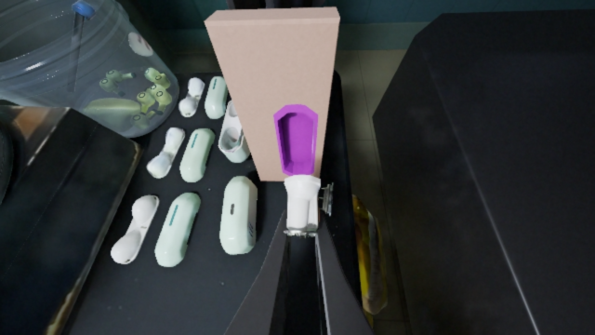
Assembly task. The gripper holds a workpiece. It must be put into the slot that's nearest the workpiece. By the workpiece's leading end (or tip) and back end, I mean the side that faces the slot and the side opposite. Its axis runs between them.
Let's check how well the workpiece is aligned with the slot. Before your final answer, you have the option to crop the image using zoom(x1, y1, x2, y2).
zoom(210, 50, 420, 260)
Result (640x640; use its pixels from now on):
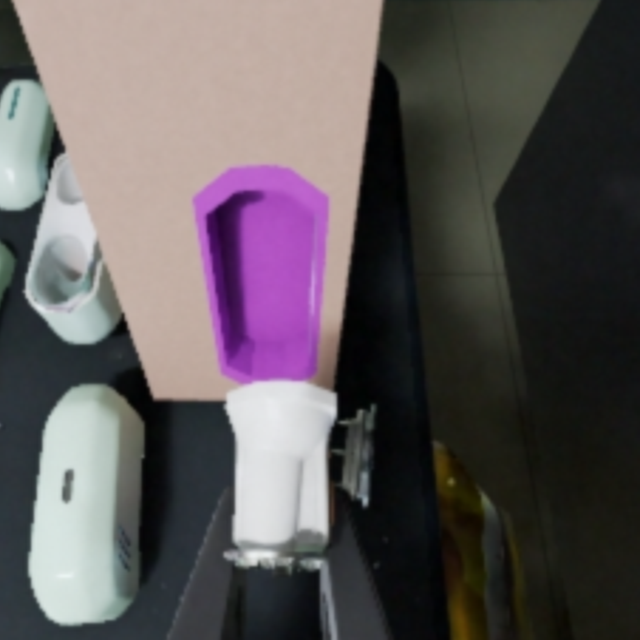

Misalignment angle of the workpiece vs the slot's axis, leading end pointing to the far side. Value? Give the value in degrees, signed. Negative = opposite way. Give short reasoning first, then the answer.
If it were straight, the workpiece would be seen about 60° from end-on
It's seen about 75° from end-on
Its back end leans 75 - 60 = 15° to the far side, so its leading end points to the near side
=> -15

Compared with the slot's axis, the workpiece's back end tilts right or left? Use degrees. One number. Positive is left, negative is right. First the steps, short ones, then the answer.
Leading end at [284, 429]
20 mm back along its center line: [283, 538]
If it were straight, that would be at [282, 531]
The difference has a component of 1.7 px right
At about 5.67 px/mm, that's 1.7 / 5.67 = 0.3 mm
Its back end leans asin(0.3 / 20) = 1° that way, so its leading end points left
=> -1
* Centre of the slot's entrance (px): [265, 302]
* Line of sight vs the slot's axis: 47°
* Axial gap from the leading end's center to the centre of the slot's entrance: 33.2 mm
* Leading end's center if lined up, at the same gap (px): [259, 428]
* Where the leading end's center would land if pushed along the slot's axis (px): [286, 303]
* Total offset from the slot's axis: 4.9 mm
